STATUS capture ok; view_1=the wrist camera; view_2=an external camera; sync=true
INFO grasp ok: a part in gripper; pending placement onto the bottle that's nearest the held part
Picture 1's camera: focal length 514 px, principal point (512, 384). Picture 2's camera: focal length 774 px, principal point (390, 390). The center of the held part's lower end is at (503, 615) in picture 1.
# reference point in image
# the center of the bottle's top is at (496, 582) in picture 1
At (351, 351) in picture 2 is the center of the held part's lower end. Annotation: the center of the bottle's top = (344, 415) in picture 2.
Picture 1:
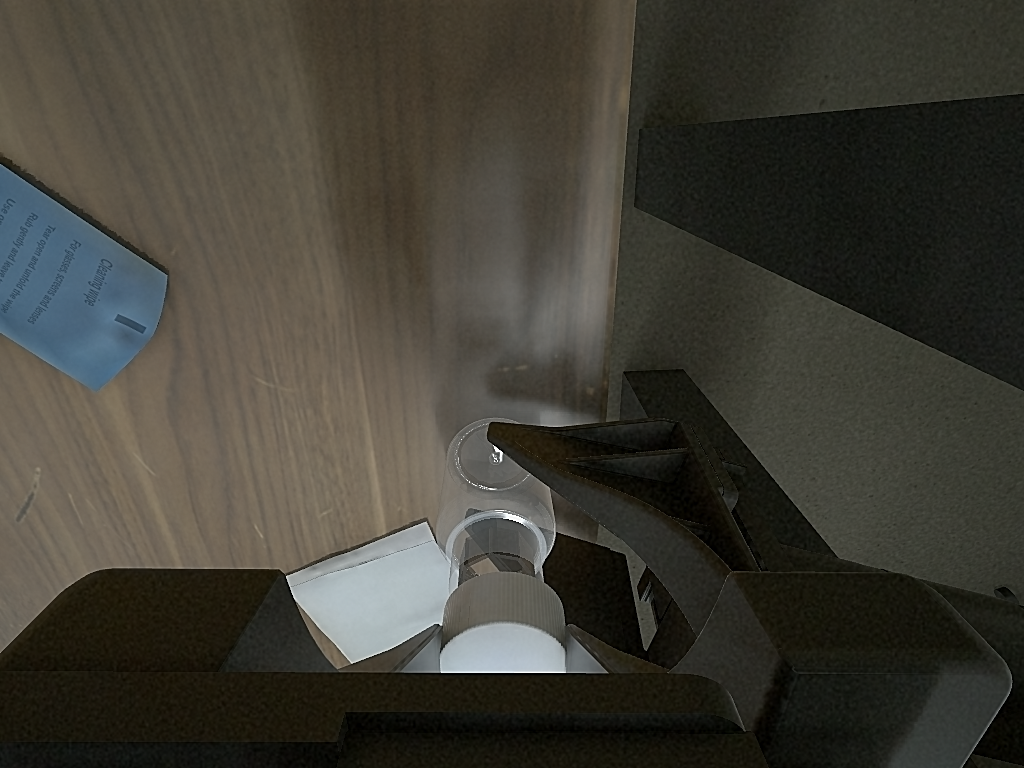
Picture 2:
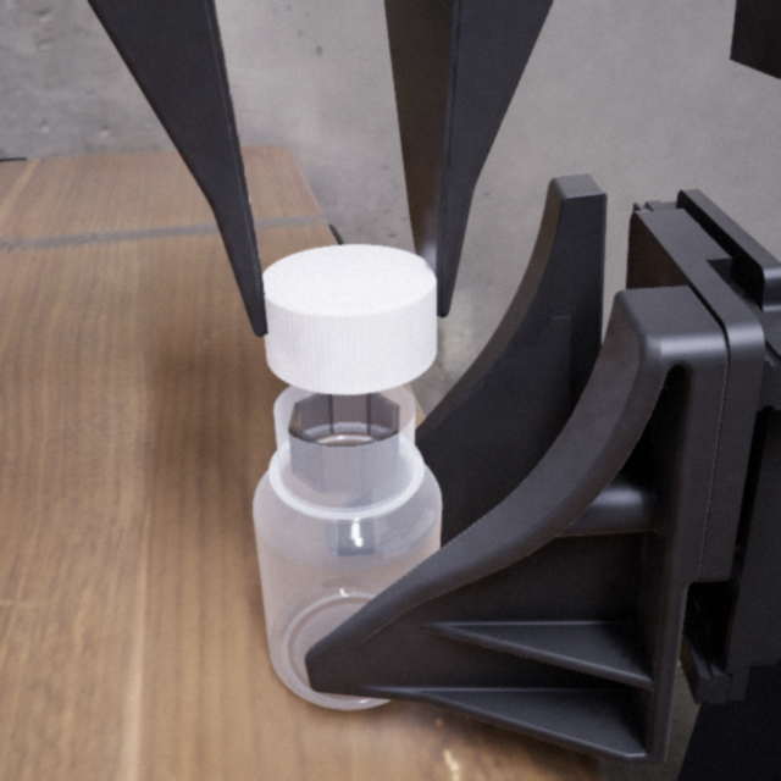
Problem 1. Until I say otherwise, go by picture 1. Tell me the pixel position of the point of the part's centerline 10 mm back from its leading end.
(503, 644)
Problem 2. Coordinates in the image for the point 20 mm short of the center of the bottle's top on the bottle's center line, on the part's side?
(496, 633)
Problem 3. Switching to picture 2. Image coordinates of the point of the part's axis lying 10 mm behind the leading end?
(349, 309)
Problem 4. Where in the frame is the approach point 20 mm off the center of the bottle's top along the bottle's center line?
(341, 336)
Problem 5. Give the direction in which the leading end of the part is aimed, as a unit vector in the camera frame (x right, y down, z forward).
[0.02, 0.86, 0.52]
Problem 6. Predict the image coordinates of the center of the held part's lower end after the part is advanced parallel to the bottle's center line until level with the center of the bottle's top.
(353, 410)
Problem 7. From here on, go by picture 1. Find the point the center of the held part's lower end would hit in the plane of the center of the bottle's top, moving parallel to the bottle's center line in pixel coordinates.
(503, 578)
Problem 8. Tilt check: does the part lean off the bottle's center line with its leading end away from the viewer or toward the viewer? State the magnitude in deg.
0°
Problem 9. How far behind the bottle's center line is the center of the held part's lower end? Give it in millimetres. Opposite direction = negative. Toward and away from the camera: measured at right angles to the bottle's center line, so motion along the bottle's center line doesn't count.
-1.9
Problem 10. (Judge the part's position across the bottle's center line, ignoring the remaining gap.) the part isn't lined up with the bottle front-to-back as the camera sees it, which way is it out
forward, toward the camera
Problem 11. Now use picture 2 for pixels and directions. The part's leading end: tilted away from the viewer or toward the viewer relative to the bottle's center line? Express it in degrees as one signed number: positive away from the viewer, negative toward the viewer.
0
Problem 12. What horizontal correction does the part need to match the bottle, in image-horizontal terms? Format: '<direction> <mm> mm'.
left 2.1 mm
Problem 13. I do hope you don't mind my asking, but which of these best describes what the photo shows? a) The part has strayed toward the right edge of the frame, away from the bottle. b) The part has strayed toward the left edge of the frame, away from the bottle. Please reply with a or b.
a
